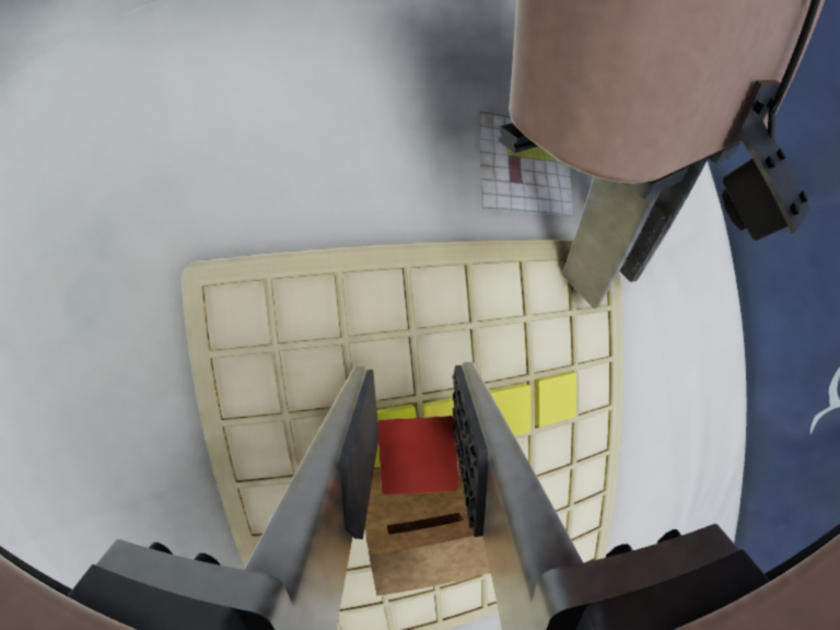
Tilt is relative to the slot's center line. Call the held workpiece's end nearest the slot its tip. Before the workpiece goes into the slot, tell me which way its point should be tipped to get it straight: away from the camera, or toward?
Away
